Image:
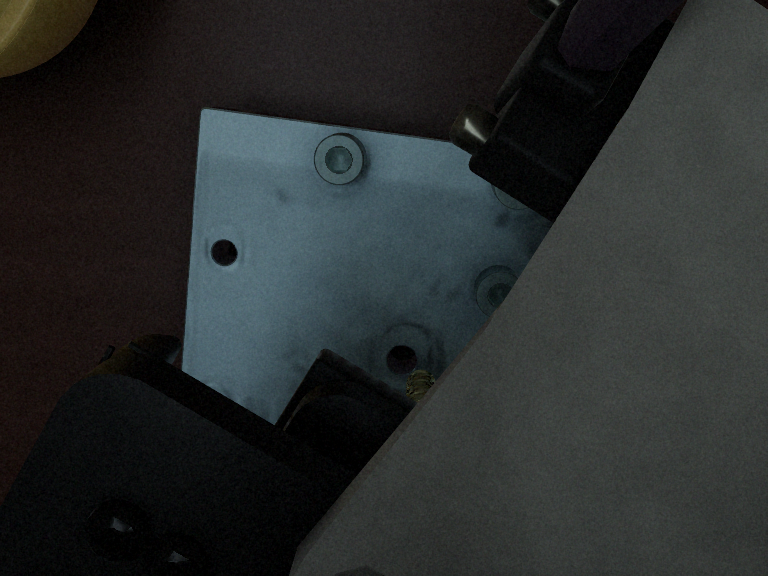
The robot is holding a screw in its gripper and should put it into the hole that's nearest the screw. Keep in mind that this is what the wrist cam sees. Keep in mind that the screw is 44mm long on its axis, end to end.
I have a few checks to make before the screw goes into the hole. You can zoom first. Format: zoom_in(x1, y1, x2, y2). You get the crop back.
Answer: zoom_in(340, 320, 450, 430)
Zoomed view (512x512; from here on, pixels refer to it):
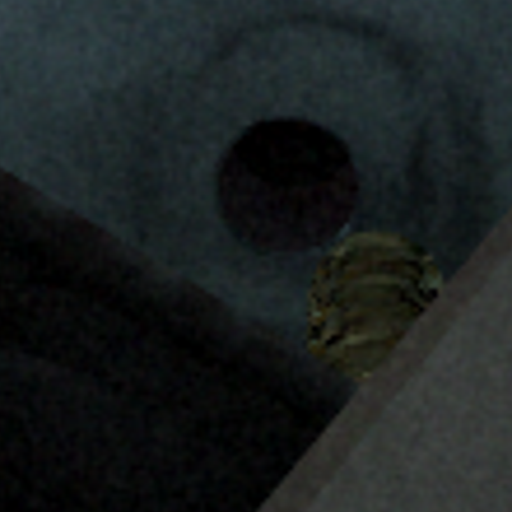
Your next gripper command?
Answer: Shift the screw 6 mm left and 4 mm closer to the camera. Then slide it straight in.
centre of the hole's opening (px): (288, 188)
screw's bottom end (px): (382, 284)
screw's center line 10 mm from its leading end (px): (380, 347)
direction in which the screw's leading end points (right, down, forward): [0.06, -0.23, 0.97]
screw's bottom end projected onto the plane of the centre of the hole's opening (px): (382, 260)
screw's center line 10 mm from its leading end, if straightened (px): (382, 348)
